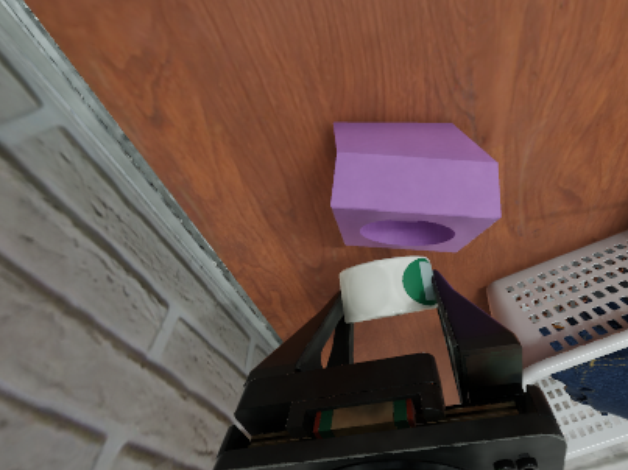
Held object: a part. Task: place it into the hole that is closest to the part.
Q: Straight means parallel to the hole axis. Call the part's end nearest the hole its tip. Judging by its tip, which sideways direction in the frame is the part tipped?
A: Left
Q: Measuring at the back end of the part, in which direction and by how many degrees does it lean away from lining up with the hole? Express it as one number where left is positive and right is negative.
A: -13°
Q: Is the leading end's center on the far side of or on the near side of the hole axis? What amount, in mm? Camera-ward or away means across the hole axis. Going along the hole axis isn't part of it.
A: Can't tell exactly from this view: probably between 3.0 mm to the far side and 17.0 mm to the far side. A closer look or another angle would help.
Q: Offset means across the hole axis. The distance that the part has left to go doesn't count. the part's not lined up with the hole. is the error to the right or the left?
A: to the left
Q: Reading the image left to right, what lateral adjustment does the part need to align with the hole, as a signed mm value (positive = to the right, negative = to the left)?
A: +12.3 mm
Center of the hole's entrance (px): (406, 234)
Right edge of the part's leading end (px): (428, 259)
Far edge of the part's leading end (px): (384, 272)
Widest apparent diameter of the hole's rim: 95 px
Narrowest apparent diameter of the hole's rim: 26 px
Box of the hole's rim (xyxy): [359, 219, 455, 245]
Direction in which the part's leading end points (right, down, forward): [-0.16, -0.94, 0.29]
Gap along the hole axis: 18.5 mm
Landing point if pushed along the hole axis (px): (385, 236)
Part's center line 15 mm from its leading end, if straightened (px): (382, 292)
